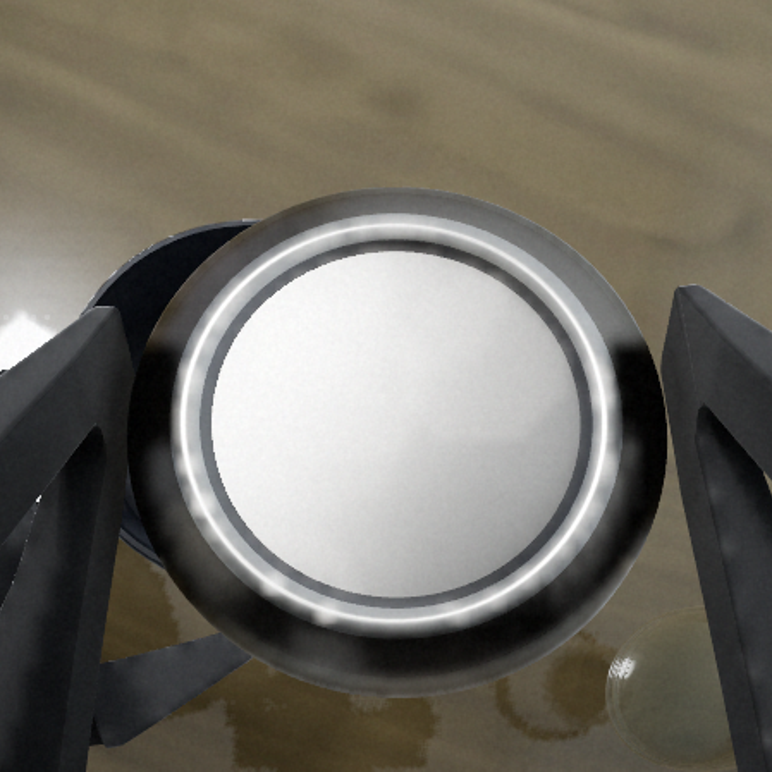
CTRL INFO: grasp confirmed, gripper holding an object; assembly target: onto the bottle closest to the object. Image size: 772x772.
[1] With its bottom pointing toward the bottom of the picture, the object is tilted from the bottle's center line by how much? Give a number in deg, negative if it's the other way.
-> -2
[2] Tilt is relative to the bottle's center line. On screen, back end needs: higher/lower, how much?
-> Higher, 2°
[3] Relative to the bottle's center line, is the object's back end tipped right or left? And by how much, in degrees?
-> 5° left
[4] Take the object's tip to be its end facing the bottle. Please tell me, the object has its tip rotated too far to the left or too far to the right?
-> Too far to the right.
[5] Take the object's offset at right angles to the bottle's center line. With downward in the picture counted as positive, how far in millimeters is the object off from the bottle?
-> +11.3 mm
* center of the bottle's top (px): (252, 394)
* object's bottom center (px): (397, 438)
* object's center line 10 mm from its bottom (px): (395, 421)
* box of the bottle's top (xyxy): [58, 218, 452, 589]
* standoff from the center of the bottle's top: 24.8 mm
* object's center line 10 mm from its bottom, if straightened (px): (404, 419)
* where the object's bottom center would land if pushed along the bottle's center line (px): (383, 475)
